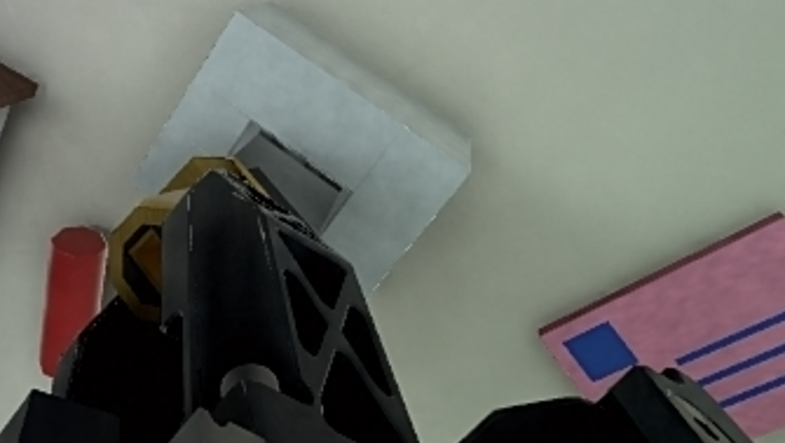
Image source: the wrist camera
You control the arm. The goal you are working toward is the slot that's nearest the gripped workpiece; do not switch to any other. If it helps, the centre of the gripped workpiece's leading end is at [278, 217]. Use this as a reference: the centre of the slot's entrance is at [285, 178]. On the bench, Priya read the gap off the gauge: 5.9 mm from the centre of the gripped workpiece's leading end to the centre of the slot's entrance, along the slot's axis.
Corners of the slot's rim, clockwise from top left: [250, 120], [352, 193], [319, 235], [222, 163]
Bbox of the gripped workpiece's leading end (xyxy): [231, 163, 329, 273]
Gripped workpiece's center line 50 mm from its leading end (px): [176, 257]
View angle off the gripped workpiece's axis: 23.5°
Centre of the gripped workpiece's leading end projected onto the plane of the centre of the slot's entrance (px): [284, 209]

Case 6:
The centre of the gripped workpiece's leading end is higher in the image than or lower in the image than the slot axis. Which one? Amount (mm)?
Lower, 8 mm

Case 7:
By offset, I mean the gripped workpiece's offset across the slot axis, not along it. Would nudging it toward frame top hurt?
No

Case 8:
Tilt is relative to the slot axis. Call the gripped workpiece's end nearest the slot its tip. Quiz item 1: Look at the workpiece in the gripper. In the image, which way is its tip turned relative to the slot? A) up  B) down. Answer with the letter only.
B

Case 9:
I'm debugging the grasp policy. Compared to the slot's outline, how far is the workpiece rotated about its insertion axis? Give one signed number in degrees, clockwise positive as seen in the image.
9.0°

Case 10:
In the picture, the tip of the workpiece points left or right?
right

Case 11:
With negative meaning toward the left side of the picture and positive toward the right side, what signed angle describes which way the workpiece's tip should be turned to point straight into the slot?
-8.4°
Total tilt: 13.5°
